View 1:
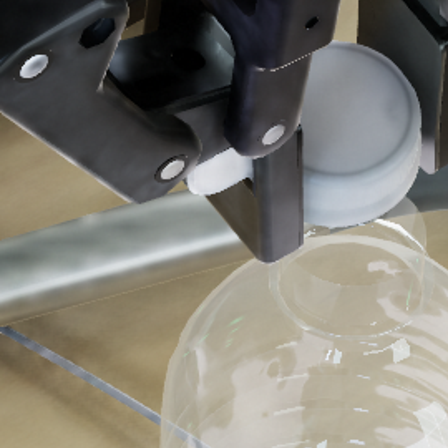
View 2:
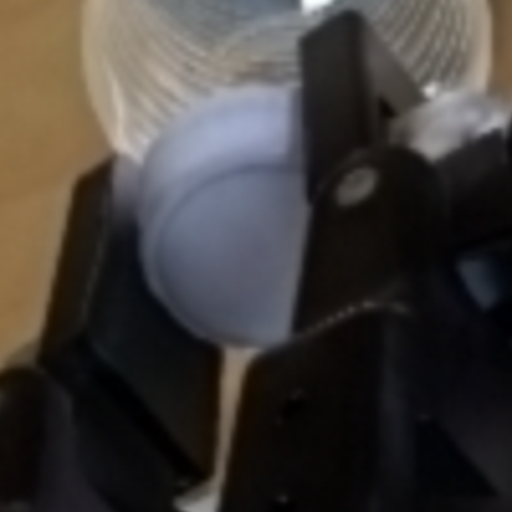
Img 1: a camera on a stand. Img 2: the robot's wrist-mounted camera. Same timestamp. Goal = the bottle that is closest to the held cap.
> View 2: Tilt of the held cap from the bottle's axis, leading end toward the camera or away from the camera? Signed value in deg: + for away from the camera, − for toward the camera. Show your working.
If it were straight, the held cap would be seen about 21° from end-on
It's seen about 35° from end-on
Its back end leans 35 - 21 = 14° away from the camera, so its leading end points toward the camera
Answer: -14
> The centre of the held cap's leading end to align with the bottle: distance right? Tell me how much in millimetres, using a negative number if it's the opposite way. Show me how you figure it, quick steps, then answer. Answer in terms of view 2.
Leading end at (264, 193), bottle at (293, 117)
Gap along the axis ≈ 28.3 mm
Pushed straight on, it lands at (261, 113)
Its miss has a component of 32.3 px left
Scale that way ≈ 7.75 px/mm
Offset = 32.3 / 7.75 = 4.2 mm
Answer: 4.2
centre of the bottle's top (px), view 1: (351, 270)
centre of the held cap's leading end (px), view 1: (331, 149)
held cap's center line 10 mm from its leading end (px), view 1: (335, 118)
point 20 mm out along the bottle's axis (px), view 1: (355, 188)
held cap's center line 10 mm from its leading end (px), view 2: (267, 248)
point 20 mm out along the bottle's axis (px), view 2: (299, 171)
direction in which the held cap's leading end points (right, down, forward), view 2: [-0.01, -0.50, 0.86]
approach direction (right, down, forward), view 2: [0.01, -0.29, 0.96]
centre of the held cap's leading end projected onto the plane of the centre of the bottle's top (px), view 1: (325, 267)
